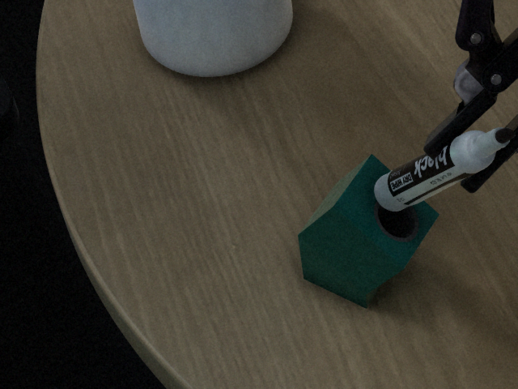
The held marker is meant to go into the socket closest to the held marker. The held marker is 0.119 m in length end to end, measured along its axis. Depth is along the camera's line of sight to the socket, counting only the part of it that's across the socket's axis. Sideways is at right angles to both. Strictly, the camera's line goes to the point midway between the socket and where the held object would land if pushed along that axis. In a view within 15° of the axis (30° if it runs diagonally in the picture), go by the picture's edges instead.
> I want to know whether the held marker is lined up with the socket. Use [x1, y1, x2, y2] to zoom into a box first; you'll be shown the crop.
[320, 100, 500, 280]
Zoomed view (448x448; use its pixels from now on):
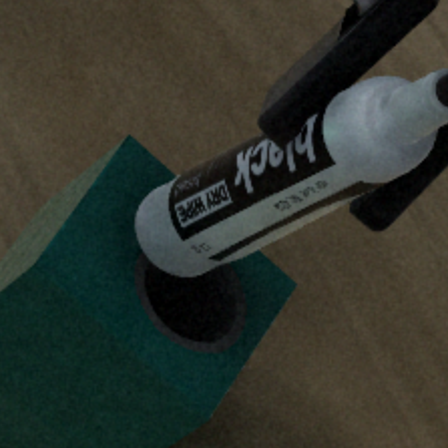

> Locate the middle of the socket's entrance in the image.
(190, 295)

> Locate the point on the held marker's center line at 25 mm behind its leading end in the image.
(231, 204)

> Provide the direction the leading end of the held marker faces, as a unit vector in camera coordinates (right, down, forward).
[-0.31, 0.20, 0.93]

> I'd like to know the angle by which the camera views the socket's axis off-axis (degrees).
39

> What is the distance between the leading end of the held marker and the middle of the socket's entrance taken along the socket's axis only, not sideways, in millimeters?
4.8

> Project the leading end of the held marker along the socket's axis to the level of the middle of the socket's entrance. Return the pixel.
(165, 241)

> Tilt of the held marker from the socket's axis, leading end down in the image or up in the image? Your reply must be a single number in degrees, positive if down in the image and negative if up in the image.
-5

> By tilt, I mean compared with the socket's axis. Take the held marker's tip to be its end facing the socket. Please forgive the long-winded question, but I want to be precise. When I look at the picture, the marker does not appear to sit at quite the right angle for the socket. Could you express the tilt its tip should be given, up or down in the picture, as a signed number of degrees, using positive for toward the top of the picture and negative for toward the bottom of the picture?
-5°

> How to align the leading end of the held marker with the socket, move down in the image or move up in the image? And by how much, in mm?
11.0 mm down

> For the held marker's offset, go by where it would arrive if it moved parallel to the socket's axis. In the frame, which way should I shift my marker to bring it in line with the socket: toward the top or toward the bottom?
bottom

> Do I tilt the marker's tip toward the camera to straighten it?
Yes.
